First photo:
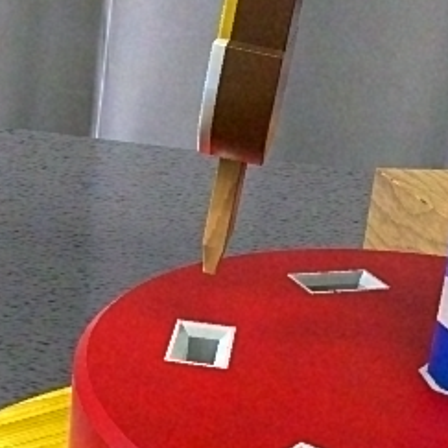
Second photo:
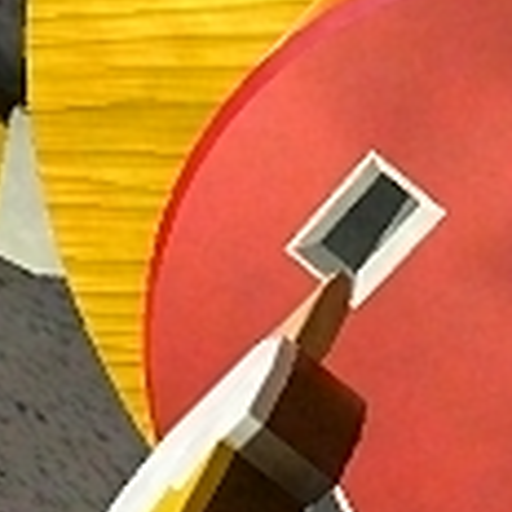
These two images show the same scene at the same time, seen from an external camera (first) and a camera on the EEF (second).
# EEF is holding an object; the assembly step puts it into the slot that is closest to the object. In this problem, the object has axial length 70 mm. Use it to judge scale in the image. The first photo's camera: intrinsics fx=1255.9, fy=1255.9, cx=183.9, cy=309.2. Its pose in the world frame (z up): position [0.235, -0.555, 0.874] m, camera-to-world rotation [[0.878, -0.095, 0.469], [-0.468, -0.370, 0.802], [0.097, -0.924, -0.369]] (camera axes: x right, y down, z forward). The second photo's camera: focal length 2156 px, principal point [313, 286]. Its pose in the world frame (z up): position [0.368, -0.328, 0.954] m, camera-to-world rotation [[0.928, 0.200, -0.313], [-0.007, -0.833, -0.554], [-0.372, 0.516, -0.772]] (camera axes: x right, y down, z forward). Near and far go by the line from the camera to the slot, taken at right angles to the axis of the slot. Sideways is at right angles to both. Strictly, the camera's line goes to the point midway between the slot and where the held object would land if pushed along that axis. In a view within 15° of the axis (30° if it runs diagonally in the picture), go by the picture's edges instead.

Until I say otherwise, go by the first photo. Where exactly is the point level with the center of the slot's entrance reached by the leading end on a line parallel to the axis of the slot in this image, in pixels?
[203, 342]

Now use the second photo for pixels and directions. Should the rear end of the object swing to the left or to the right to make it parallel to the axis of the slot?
Left

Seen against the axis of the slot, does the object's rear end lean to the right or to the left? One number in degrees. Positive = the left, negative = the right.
-4.7

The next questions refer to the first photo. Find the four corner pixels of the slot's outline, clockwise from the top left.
[184, 323], [227, 329], [219, 364], [173, 357]

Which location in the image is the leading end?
[212, 266]

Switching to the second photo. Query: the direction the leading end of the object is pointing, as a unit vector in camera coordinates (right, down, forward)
[0.30, -0.56, 0.77]

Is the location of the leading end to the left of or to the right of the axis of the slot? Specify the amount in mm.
Right, 0.3 mm

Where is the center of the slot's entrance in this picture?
[363, 231]

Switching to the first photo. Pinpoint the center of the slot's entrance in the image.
[201, 343]

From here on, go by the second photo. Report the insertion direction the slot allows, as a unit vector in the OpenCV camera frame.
[0.37, -0.52, 0.77]

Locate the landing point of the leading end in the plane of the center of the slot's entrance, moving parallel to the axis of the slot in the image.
[367, 231]

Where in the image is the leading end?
[320, 298]

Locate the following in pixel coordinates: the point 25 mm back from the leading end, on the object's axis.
[215, 495]

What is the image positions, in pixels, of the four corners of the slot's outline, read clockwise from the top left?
[375, 166], [429, 212], [352, 293], [300, 249]

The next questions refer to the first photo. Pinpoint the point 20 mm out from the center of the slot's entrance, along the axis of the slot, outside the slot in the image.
[217, 197]

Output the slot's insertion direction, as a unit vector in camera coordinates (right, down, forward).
[-0.10, 0.92, 0.37]

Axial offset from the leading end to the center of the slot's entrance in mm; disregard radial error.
10.8 mm

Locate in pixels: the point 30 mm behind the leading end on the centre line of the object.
[259, 33]
